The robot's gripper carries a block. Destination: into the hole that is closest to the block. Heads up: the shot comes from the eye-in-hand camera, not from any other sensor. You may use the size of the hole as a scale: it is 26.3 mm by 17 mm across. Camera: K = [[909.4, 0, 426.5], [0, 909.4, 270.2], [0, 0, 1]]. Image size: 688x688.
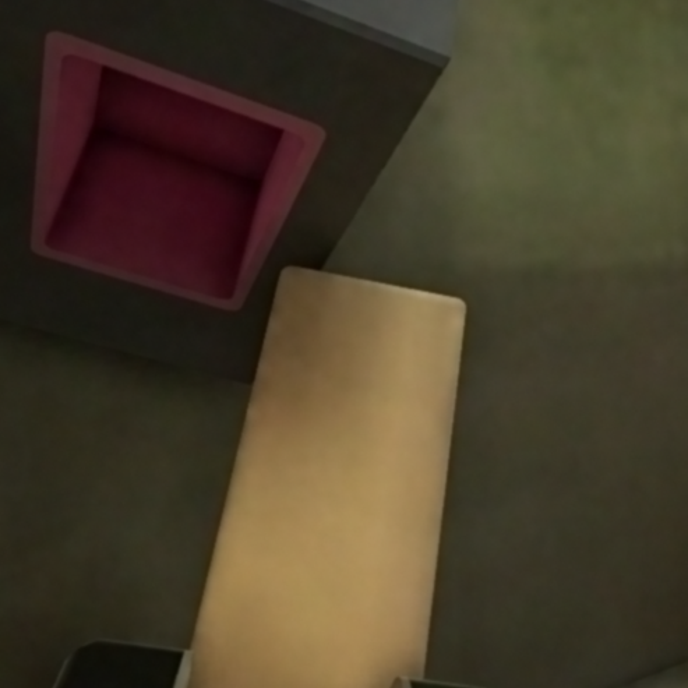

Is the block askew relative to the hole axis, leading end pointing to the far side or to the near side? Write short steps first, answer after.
If it were straight, the block would be seen about 62° from end-on
It's seen about 64° from end-on
Its tail end leans 64 - 62 = 2° to the far side, so its leading end points to the near side
=> Near side

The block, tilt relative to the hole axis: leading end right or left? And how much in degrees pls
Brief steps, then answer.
Leading end at [356, 341]
20 mm back along its center line: [323, 562]
If it were straight, that would be at [320, 559]
The difference has a component of 4.2 px right
At about 12.32 px/mm, that's 4.2 / 12.32 = 0.3 mm
Its tail end leans asin(0.3 / 20) = 1° that way, so its leading end points left
=> Left, 1°

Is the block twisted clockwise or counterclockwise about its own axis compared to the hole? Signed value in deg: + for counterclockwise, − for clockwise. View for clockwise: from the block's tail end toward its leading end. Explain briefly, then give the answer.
Across its leading end, its midline runs from [274, 327] to [438, 356]
Matched to the hole, that would run from [276, 320] to [433, 362]
So it's rolled about 11° counterclockwise
=> 11

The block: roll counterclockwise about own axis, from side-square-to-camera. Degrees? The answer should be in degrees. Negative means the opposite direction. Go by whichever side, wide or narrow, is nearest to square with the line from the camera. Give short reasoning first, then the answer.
Across its leading end, its midline runs from [274, 327] to [438, 356]
Square to the camera, that would run from [273, 329] to [439, 353]
So it's rolled about 4° clockwise
=> -4

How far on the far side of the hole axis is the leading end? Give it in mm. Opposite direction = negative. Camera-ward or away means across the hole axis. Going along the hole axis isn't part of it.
11.9

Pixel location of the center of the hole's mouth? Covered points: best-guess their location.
[161, 198]

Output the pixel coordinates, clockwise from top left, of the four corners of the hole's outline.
[62, 50], [309, 136], [230, 301], [43, 247]

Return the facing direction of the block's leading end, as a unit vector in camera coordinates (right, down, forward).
[0.10, -0.86, 0.51]

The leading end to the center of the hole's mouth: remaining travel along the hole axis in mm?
2.4 mm

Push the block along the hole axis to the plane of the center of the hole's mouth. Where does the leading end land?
[360, 319]

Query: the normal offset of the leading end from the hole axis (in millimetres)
22.3 mm
